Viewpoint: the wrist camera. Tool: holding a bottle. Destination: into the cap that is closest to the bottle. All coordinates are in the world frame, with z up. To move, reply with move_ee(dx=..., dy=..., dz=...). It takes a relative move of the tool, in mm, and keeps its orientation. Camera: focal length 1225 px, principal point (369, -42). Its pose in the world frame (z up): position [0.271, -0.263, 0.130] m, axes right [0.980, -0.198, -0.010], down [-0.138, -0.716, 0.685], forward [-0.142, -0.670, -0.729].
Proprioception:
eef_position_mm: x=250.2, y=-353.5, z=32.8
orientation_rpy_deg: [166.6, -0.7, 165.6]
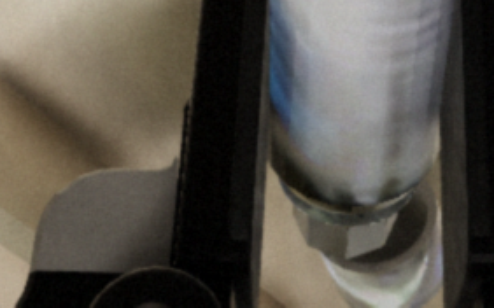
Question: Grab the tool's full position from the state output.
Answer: x=250.2, y=-353.5, z=32.8

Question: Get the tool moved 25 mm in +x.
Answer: move_ee(dx=25.0, dy=0.0, dz=0.0)

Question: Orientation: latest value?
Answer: [166.6, -0.7, 165.6]

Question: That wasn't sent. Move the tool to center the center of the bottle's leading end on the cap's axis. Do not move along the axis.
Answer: move_ee(dx=2.2, dy=0.2, dz=-4.9)
